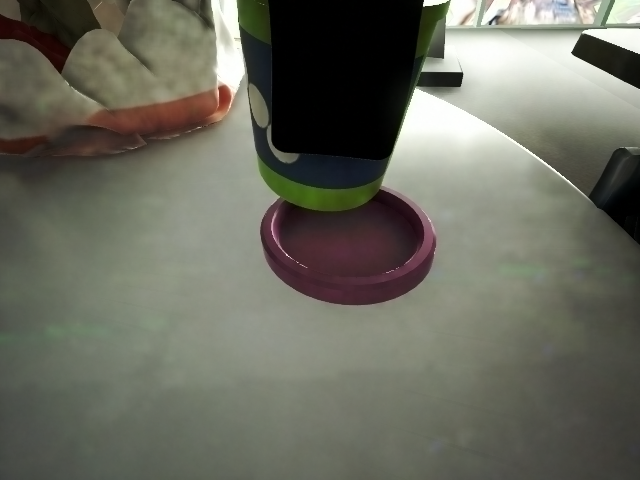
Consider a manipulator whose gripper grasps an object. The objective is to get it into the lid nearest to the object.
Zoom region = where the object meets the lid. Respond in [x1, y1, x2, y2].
[150, 60, 480, 390]
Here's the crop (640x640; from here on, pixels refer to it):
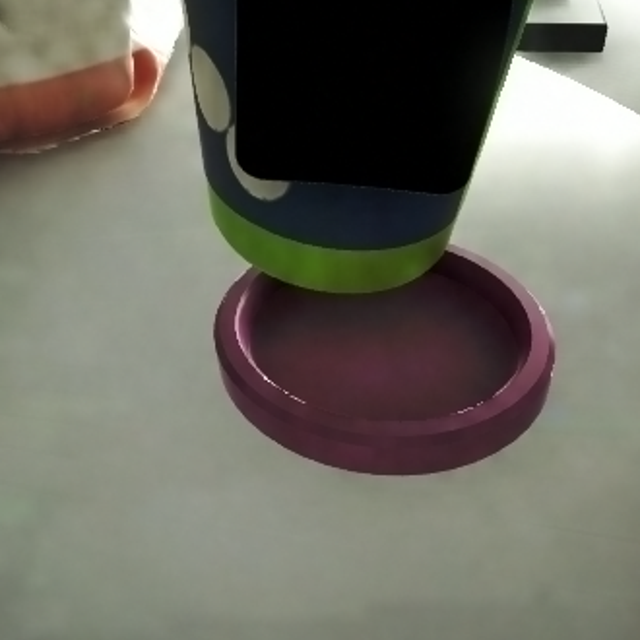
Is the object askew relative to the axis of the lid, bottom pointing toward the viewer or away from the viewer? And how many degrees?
away, 6.4 deg
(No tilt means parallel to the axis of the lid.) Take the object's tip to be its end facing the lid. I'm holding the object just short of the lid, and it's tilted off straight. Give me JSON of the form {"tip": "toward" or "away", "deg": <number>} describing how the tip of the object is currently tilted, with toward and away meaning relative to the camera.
{"tip": "away", "deg": 6.4}
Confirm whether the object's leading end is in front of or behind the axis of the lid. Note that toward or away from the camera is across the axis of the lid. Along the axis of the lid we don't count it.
behind
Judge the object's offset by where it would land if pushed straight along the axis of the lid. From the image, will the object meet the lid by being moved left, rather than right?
No
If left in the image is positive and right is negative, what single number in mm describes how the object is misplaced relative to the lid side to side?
+8 mm
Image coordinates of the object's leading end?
(330, 214)
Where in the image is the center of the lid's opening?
(381, 314)
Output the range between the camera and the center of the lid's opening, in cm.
10.1 cm
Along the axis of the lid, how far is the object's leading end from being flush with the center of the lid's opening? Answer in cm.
1.0 cm
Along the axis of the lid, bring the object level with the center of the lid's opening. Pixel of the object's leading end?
(331, 268)
